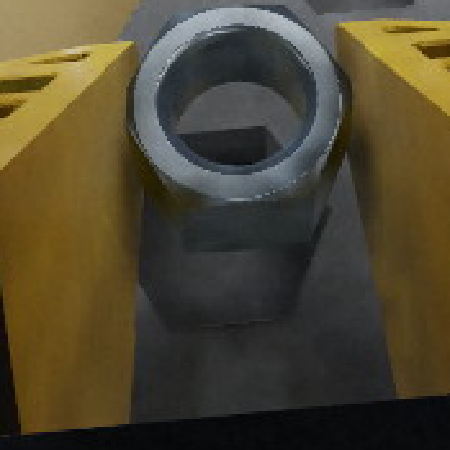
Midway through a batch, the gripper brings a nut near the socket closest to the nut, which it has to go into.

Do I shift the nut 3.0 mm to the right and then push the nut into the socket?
Not yet. That move goes the wrong way. Shift the nut 3.0 mm to the left. Then push it straight in.
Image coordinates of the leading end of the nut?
(239, 148)
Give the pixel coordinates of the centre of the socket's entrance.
(220, 220)
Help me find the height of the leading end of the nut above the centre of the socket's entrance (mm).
17.5 mm
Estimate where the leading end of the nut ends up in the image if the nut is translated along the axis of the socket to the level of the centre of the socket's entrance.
(244, 220)
